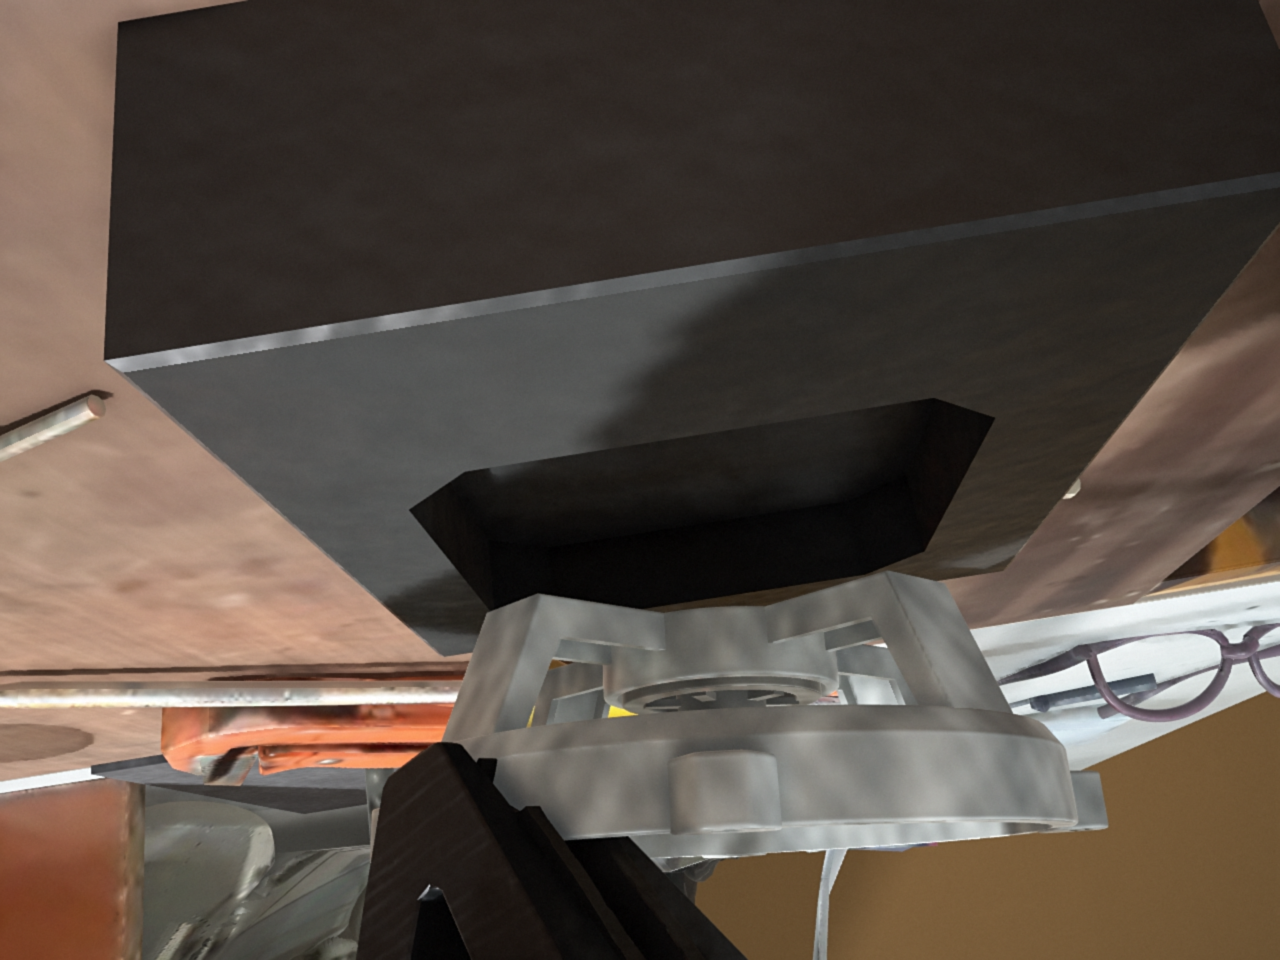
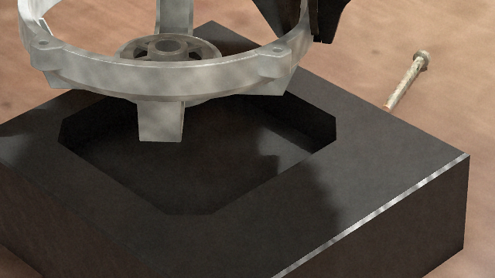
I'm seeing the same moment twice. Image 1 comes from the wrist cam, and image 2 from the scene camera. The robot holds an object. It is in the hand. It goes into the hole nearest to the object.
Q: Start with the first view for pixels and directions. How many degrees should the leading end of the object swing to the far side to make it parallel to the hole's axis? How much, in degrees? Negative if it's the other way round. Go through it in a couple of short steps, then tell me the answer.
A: Leading end at (716, 633)
20 mm back along its center line: (726, 776)
If it were straight, that would be at (740, 775)
The difference has a component of 0.2 px to the far side
At about 0.81 px/mm, that's 0.2 / 0.81 = 0.2 mm
Its back end leans asin(0.2 / 20) = 1° that way, so its leading end points to the near side
Answer: 1
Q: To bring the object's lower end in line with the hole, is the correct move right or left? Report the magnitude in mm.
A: 0.7 mm right
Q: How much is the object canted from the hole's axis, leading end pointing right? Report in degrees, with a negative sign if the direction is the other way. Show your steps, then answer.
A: Leading end at (716, 633)
20 mm back along its center line: (726, 776)
If it were straight, that would be at (740, 775)
The difference has a component of 13.7 px left
At about 7.3 px/mm, that's 13.7 / 7.3 = 1.9 mm
Its back end leans asin(1.9 / 20) = 5° that way, so its leading end points right
Answer: 5
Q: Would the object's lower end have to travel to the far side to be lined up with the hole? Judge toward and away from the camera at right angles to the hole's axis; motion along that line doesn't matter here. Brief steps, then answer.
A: The first view: leading end at (716, 633), hole at (705, 533)
The second view: leading end at (168, 83), hole at (197, 129)
Let g be the gap along the axis, d the offset away from the first view's camera, and s the offset to the right in the first view
s ≈ -0.7 mm
In the first view it looks 14.3 mm out along the axis: 0.95 g + 0.31 d = 14.3
In the second view it looks -8.2 mm across the axis (right is positive): -0.66 d - 0.75 s = -8.2
Solving: g = 10.7 mm, d = 13.2 mm
Answer: No
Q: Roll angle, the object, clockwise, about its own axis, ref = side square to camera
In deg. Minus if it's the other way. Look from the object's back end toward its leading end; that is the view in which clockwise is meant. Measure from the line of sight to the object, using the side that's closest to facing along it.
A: -1
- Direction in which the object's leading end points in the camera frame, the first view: [-0.04, -0.94, 0.34]
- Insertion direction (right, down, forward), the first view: [-0.14, -0.92, 0.36]
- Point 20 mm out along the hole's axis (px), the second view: (194, 74)
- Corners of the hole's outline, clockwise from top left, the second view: (40, 130), (205, 46), (356, 128), (187, 228)
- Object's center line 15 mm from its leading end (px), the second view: (168, 39)
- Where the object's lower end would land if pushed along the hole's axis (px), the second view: (170, 112)
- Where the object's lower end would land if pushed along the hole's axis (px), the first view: (705, 562)
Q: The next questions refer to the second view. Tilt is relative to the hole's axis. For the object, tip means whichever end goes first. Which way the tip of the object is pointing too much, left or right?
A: It points too much to the left.
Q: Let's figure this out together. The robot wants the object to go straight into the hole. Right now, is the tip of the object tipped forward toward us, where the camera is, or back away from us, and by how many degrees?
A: Forward toward us, 4 degrees.
